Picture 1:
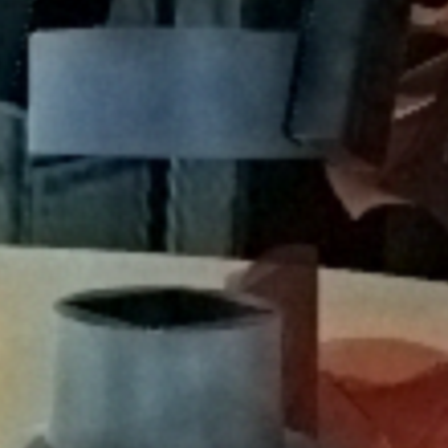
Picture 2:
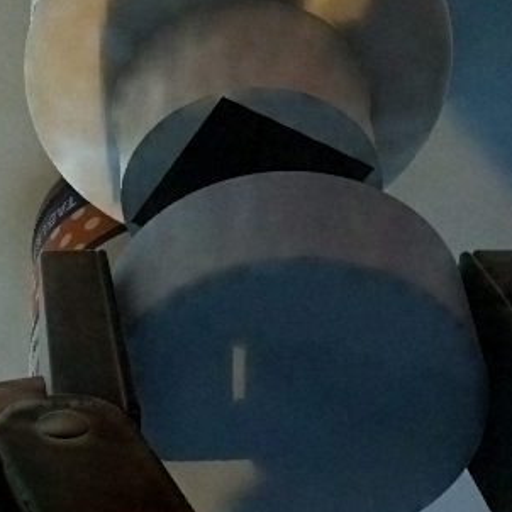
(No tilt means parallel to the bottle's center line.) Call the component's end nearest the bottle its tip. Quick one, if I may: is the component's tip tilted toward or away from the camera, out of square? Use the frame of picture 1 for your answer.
Toward

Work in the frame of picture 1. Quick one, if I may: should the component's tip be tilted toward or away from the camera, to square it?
Away

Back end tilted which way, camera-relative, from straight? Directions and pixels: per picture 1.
Away from the camera.

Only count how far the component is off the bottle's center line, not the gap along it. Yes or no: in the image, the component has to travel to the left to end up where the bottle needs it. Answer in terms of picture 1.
Yes

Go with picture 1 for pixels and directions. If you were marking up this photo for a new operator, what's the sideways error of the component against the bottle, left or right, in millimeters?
Right, 1 mm

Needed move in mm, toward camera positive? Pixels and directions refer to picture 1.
-2 mm

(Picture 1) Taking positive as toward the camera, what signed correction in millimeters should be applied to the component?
-2 mm

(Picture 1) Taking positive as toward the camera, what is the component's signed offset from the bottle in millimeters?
+2 mm
